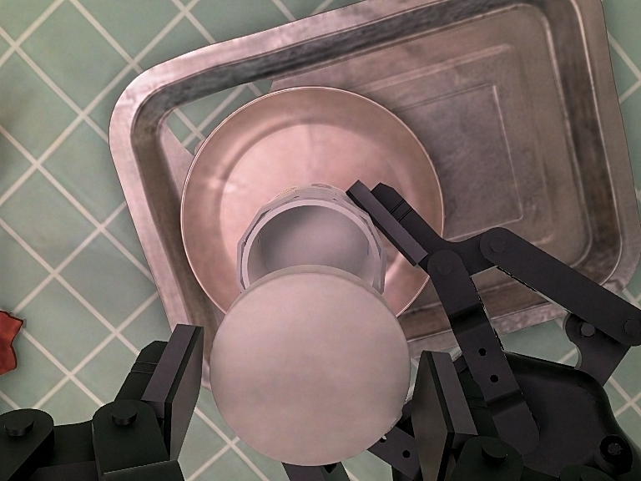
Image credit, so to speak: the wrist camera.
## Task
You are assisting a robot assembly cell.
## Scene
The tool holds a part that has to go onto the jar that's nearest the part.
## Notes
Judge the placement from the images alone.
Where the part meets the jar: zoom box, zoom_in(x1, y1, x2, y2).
zoom_in(110, 91, 500, 481)
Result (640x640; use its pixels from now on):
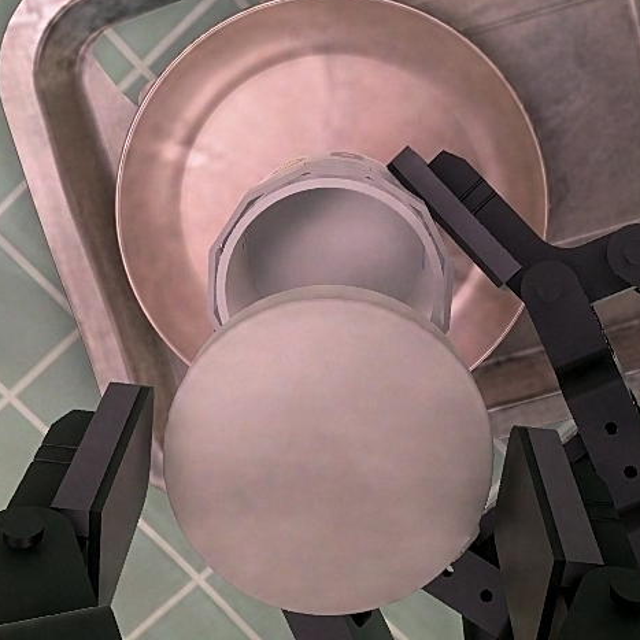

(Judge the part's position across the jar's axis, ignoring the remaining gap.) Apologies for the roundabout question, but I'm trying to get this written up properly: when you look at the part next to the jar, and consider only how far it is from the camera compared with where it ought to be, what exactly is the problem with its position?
It's too far from the camera

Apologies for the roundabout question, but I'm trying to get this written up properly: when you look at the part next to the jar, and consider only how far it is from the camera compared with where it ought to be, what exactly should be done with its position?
Move it closer to the camera

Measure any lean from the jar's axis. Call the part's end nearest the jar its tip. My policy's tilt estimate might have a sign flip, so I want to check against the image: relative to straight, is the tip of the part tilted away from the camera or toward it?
The tip is tilted away from the camera.

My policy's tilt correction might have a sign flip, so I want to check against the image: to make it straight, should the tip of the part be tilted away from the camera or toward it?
The tip should be tilted toward the camera.

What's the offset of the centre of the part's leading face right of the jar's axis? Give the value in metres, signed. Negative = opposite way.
0.0023

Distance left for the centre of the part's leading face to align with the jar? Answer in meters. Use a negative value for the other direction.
0.0023

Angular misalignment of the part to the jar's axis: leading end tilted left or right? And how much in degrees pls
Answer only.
0 degrees

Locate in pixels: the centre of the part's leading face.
(338, 444)

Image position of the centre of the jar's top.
(330, 291)

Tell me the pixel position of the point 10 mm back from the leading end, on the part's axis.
(338, 465)

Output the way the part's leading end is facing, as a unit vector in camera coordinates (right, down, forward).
[0.00, -0.15, 0.99]

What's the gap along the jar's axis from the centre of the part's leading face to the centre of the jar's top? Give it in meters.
Can't tell exactly when looking along the axis: roughly 0.0190 to 0.0410 m. A look from the side would help.

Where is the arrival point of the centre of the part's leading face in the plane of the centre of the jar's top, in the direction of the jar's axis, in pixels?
(339, 377)
